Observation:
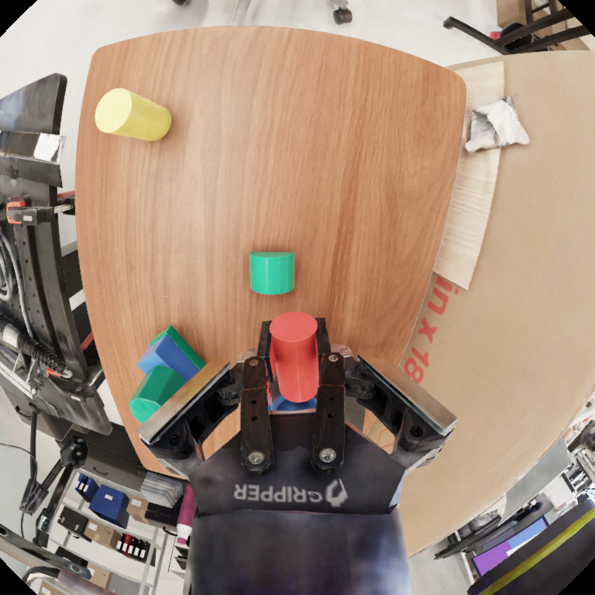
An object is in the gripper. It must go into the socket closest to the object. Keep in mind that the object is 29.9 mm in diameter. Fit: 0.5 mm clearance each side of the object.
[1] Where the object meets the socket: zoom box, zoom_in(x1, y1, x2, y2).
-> zoom_in(210, 300, 380, 470)
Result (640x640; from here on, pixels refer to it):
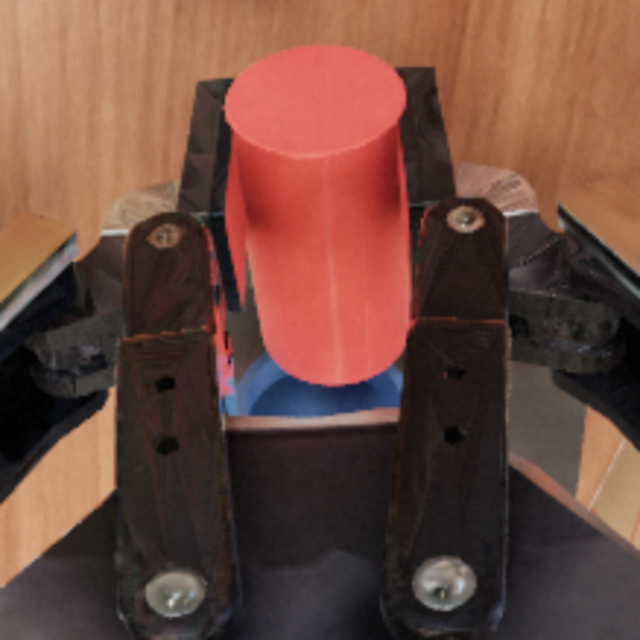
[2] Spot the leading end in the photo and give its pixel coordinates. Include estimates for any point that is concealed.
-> [336, 328]
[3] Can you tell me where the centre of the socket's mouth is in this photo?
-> [324, 410]
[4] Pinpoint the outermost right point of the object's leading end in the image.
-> [410, 328]
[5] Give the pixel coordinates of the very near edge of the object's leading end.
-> [330, 387]
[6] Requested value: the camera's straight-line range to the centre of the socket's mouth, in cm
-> 20.4 cm
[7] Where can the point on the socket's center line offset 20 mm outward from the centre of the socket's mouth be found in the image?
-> [328, 359]
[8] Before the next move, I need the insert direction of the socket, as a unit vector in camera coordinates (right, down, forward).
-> [-0.04, 0.78, 0.63]
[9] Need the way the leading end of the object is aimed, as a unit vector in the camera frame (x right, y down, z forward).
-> [0.06, 0.84, 0.54]
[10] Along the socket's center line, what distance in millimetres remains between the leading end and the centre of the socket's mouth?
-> 2.5 mm
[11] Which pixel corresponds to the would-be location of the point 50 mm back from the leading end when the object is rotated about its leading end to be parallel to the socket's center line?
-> [349, 167]
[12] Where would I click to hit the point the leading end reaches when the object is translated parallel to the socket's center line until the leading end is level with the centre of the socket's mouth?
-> [335, 334]
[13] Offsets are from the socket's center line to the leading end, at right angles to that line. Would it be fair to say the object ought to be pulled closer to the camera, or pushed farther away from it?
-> pulled
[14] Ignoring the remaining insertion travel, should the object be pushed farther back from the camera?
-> No.
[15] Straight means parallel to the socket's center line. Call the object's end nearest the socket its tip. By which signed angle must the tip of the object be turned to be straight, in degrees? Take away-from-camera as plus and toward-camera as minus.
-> +6°
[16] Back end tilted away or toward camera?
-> away
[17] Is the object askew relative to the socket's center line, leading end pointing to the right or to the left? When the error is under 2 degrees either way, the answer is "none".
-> Right
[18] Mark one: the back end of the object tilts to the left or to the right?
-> left
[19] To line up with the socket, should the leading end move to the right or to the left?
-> Left
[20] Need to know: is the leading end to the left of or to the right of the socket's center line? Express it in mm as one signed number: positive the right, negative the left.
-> 1.0
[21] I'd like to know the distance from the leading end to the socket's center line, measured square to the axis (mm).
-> 18.1 mm
